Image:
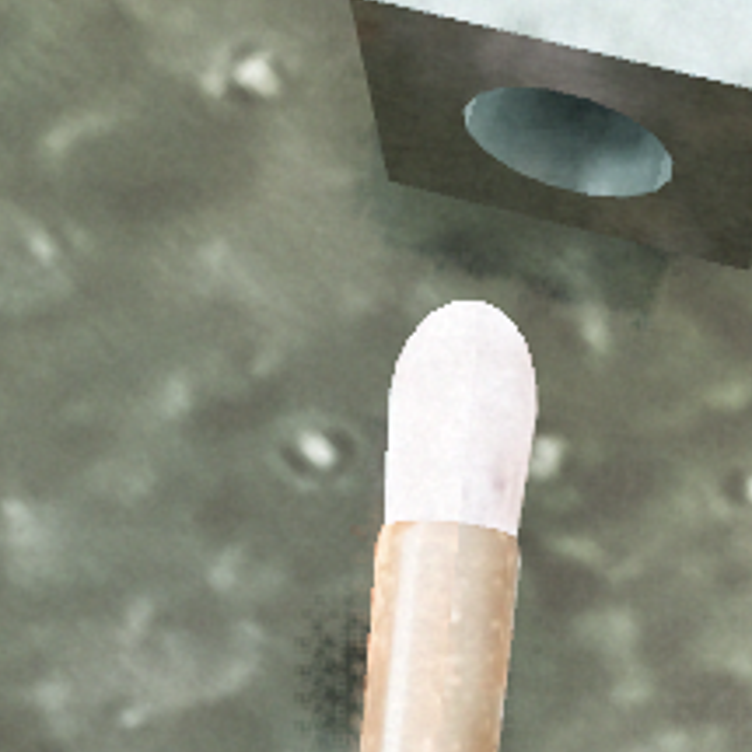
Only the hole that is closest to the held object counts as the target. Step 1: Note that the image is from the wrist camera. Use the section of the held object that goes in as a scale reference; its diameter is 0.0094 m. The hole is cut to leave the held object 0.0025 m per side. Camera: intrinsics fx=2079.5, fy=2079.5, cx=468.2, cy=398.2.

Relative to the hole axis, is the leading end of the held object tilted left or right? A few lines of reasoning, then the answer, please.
Leading end at (473, 302)
20 mm back along its center line: (443, 603)
If it were straight, that would be at (381, 588)
The difference has a component of 63.9 px right
At about 15.9 px/mm, that's 63.9 / 15.9 = 4.0 mm
Its tail end leans asin(4.0 / 20) = 12° that way, so its leading end points left
Answer: left

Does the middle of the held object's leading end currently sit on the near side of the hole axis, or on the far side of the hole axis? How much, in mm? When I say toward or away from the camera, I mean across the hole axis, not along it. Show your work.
Leading end at (473, 302), hole at (567, 143)
Gap along the axis ≈ 13.0 mm
Pushed straight in, it lands at (528, 130)
Its miss has a component of 1.3 px to the near side
Scale that way ≈ 6.36 px/mm
Offset = 1.3 / 6.36 = 0.2 mm
Answer: 0.2 mm to the near side

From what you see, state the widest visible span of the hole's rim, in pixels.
214

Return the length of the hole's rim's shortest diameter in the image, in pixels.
92

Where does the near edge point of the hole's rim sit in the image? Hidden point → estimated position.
(583, 97)

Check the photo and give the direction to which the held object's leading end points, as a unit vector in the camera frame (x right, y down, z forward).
[0.09, -0.96, 0.26]

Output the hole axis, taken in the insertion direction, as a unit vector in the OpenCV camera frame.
[0.29, -0.91, 0.30]
